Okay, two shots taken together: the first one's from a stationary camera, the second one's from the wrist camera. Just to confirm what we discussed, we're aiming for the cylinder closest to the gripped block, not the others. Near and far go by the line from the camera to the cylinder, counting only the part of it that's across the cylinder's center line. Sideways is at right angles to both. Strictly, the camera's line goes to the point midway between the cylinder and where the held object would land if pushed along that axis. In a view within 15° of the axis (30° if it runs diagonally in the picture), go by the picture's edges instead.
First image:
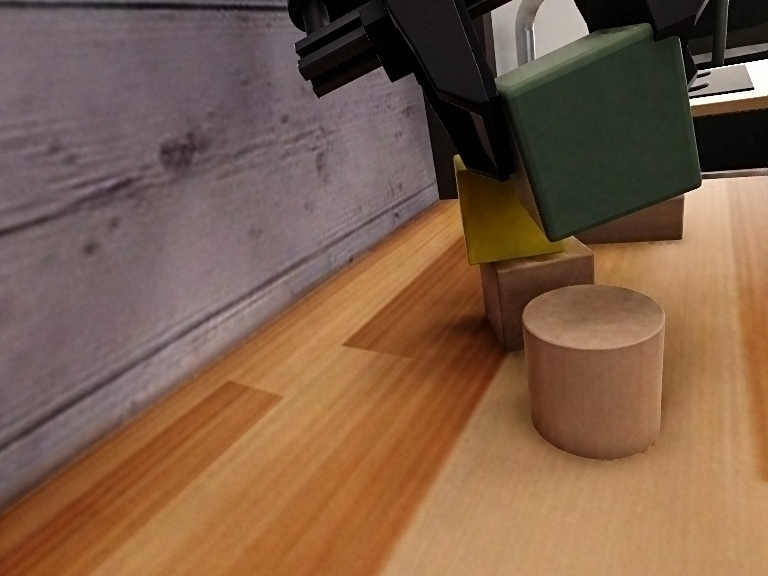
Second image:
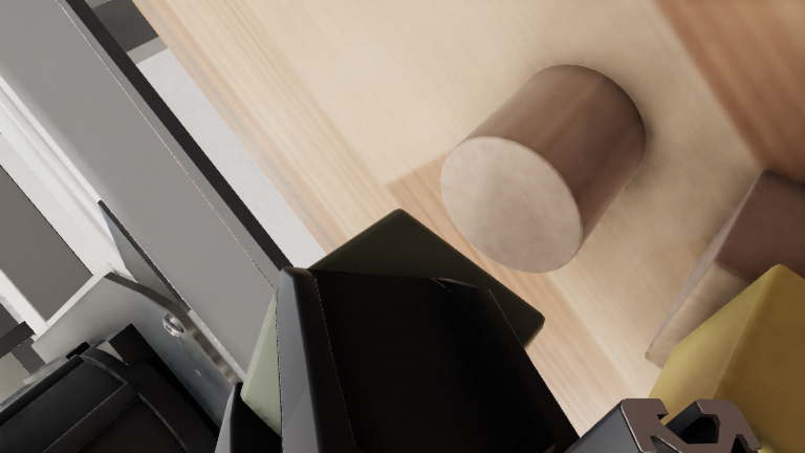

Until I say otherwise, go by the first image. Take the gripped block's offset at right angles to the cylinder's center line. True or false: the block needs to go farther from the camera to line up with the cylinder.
False
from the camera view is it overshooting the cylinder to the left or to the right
to the right
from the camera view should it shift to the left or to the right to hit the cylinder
to the left
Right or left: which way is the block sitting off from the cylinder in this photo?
right
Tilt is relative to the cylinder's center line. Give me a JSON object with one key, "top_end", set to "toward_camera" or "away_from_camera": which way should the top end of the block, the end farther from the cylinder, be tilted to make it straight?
{"top_end": "away_from_camera"}
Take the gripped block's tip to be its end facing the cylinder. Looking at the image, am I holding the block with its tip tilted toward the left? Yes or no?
No
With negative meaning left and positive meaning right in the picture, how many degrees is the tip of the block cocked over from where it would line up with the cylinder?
12°
